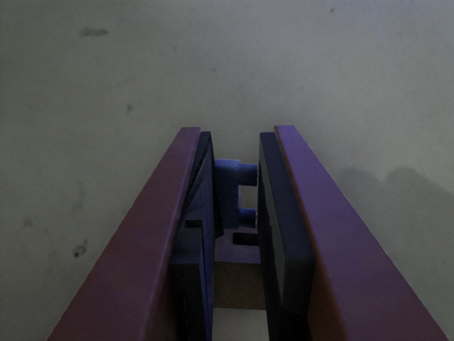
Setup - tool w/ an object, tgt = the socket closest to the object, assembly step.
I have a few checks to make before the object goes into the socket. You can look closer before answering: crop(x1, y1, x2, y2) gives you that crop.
crop(120, 120, 320, 320)
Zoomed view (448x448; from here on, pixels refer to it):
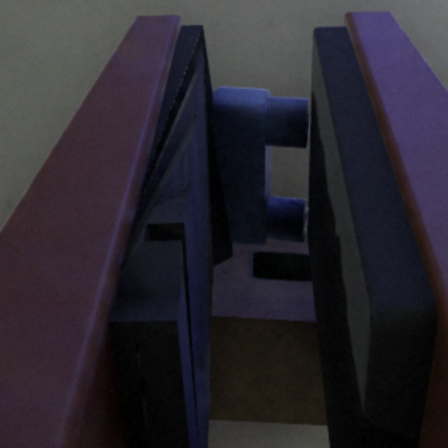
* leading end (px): (260, 237)
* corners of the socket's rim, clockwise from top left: (251, 251), (332, 255), (338, 283), (252, 278)
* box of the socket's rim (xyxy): [251, 251, 338, 283]
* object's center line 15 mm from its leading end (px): (258, 124)
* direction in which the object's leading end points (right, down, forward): [0.03, 0.84, 0.54]
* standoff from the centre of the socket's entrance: 9 mm
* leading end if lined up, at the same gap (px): (301, 204)
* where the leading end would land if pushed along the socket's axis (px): (253, 304)

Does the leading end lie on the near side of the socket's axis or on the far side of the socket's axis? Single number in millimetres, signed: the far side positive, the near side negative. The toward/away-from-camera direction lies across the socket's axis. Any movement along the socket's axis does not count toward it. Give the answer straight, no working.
-9

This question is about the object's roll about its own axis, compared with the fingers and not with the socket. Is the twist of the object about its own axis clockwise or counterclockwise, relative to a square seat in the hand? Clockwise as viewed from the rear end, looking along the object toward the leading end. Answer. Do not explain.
clockwise

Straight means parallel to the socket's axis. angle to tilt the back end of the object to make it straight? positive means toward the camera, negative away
-12°

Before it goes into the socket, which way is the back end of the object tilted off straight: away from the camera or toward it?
The back end is tilted 12° toward the camera.

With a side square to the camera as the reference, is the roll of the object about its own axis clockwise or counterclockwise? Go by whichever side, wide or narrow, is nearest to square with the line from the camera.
clockwise

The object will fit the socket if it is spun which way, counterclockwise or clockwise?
counterclockwise

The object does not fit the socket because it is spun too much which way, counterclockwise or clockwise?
clockwise
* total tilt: 13°
